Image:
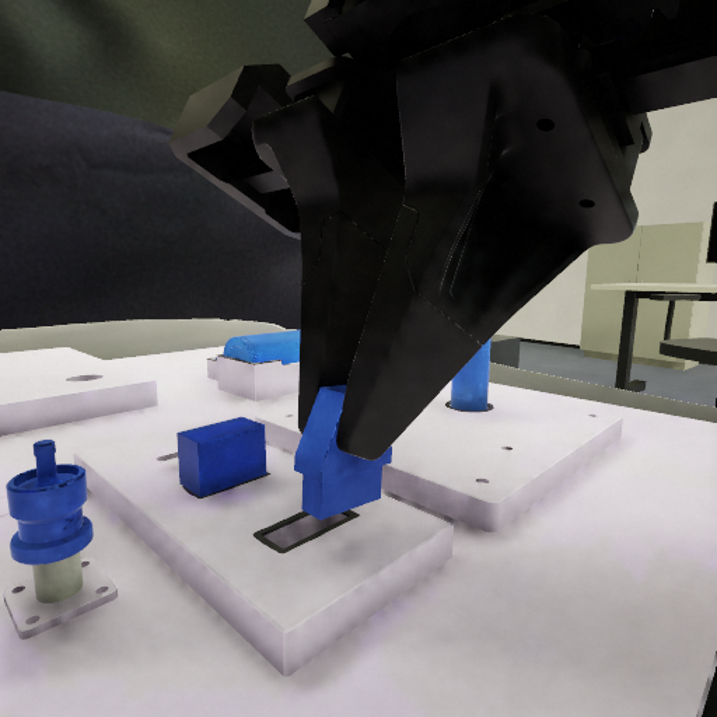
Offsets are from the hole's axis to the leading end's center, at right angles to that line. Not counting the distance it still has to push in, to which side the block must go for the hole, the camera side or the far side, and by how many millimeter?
To the far side, 5.2 mm.

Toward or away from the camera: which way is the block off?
Toward the camera

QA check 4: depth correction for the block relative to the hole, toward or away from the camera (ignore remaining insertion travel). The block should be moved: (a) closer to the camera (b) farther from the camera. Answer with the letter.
b

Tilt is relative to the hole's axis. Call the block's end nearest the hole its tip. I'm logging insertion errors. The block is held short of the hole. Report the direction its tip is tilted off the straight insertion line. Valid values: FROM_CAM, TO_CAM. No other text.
TO_CAM

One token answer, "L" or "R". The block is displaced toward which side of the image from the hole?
R

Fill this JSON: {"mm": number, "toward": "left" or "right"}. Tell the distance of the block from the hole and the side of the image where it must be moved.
{"mm": 8.1, "toward": "left"}

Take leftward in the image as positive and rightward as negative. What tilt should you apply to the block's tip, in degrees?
-3°
